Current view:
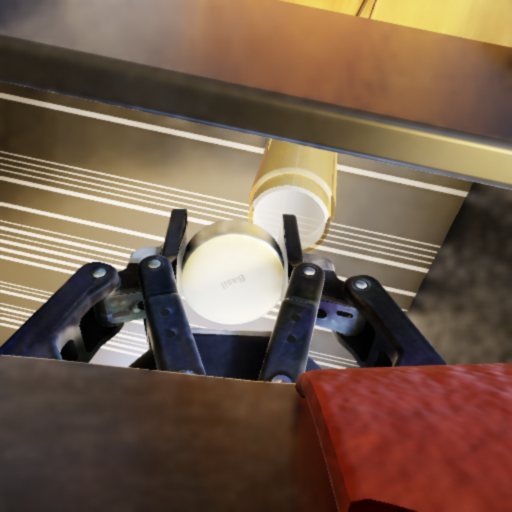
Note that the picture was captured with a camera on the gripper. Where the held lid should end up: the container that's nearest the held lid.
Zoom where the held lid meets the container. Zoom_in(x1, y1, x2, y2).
zoom_in(120, 120, 400, 400)
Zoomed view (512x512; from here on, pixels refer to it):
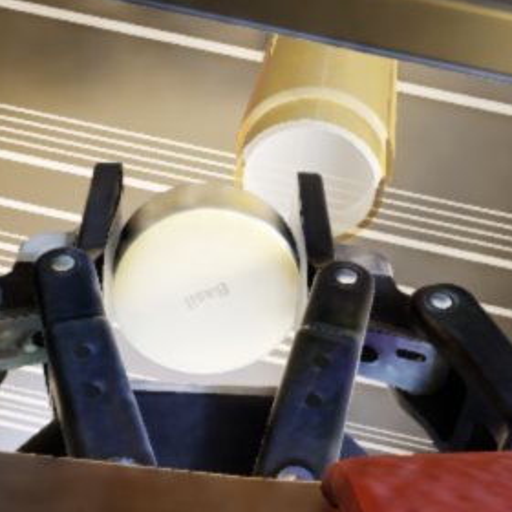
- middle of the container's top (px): (312, 163)
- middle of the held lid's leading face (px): (206, 267)
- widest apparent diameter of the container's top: 155 px
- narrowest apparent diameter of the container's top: 132 px
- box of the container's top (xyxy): [236, 93, 390, 226]
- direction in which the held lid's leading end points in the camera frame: [-0.05, -0.46, 0.89]
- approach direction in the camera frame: [0.15, -0.60, 0.78]
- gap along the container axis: 41.9 mm
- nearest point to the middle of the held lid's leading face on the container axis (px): (295, 257)
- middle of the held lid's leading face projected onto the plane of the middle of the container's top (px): (235, 174)
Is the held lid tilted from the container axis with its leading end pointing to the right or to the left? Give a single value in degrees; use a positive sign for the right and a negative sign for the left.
-10
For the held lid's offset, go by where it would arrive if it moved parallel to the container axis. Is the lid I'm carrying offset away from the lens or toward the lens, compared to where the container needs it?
It's offset away from the lens.
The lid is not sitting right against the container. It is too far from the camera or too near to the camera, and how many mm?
Too far from the camera, by 9.3 mm.
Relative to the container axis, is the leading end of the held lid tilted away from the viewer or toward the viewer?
away
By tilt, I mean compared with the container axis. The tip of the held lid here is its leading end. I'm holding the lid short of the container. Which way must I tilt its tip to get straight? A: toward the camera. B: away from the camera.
A
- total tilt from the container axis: 16°
